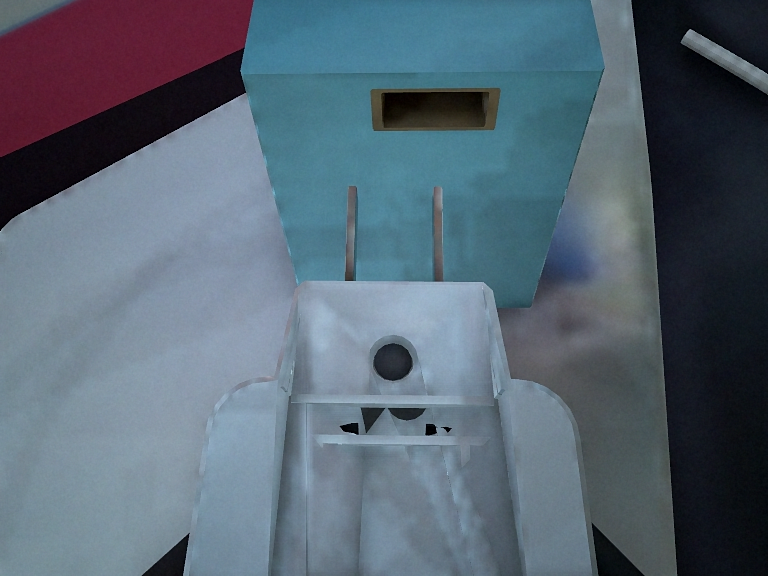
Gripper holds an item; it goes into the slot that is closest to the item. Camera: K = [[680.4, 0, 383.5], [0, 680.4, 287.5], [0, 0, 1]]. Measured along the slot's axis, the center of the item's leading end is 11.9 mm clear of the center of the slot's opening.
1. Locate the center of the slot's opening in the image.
(434, 110)
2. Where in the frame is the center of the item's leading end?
(395, 193)
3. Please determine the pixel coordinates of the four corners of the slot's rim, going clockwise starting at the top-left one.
(381, 92), (489, 91), (485, 127), (382, 127)
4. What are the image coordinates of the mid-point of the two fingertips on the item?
(393, 541)
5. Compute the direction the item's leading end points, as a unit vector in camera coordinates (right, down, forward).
[0.02, -0.94, 0.33]
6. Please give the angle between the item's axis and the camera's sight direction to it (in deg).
63°
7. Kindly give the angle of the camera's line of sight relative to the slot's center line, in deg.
44°
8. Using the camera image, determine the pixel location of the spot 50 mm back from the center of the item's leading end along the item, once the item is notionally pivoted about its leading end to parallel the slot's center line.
(389, 539)
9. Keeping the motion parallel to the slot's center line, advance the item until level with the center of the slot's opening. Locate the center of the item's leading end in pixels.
(396, 135)
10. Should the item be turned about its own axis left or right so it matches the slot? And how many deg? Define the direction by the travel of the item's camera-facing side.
left, 1°
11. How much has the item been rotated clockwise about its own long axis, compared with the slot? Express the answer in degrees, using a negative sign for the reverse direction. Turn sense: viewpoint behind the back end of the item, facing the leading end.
1
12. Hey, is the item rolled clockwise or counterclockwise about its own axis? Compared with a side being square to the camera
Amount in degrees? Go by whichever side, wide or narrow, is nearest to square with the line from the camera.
0°
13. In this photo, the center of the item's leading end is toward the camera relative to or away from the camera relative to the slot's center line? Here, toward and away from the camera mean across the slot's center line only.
away
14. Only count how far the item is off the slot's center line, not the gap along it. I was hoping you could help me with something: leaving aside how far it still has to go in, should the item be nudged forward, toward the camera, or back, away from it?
forward
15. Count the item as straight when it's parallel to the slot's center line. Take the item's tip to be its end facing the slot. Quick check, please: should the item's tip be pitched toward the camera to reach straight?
No
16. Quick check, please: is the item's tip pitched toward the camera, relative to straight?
Yes
